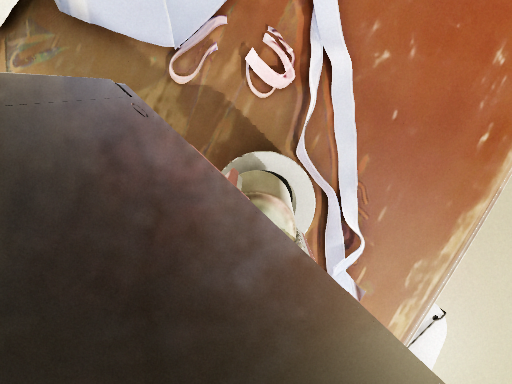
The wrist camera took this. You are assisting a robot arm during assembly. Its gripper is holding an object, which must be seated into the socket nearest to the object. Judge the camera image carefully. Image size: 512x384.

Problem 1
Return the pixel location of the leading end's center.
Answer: (256, 202)
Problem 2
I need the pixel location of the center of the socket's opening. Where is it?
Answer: (263, 203)
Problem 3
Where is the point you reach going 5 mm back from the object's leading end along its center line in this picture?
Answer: (256, 205)
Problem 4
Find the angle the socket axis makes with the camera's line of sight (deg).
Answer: 8
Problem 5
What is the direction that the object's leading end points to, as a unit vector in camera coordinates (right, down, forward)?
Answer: [0.02, -0.30, 0.95]
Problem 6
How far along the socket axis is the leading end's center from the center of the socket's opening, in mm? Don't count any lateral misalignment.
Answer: Can't tell exactly when looking along the axis: about 0 to 14 mm. A look from the side would settle it.
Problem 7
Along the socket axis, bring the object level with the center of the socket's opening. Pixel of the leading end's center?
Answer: (256, 201)
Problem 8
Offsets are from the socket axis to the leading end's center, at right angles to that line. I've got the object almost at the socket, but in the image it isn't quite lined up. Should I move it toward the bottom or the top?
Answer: bottom
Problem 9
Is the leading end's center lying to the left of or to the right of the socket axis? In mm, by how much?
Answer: 4 mm left
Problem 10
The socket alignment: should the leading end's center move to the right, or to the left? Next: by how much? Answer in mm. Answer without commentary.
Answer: 4 mm right
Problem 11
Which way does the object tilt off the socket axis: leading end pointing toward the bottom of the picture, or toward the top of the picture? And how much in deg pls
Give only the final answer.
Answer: 11° up
